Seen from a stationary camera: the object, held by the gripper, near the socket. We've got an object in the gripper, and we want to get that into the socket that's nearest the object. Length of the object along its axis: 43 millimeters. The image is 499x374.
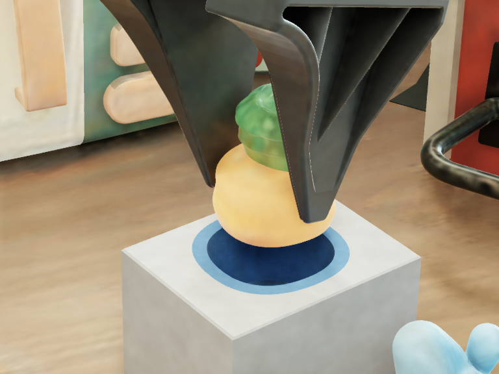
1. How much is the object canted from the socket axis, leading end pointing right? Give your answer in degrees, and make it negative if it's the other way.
-1
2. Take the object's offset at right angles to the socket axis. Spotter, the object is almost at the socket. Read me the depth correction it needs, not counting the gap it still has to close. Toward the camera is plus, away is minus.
+9.3 mm
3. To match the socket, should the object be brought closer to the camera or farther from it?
Closer
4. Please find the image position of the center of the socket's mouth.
(270, 249)
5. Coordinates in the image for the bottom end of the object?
(272, 217)
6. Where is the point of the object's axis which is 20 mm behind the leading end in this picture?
(275, 163)
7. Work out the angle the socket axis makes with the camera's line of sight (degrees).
56
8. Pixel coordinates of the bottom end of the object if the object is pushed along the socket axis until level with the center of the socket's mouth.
(272, 233)
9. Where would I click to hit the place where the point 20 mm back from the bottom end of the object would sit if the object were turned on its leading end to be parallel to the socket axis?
(274, 163)
